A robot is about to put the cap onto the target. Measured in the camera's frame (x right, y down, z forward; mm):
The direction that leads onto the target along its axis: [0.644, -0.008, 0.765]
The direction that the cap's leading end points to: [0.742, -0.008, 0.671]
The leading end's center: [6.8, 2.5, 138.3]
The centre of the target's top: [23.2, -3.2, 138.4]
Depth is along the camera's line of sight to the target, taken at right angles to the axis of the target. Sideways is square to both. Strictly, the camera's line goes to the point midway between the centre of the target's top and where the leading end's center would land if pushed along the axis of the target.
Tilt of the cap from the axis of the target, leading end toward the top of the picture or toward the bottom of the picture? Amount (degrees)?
0°

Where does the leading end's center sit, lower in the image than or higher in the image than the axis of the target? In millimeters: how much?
6 mm lower

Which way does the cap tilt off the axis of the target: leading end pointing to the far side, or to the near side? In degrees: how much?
8° to the near side

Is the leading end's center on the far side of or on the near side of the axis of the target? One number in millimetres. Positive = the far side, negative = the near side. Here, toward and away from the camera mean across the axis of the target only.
+13
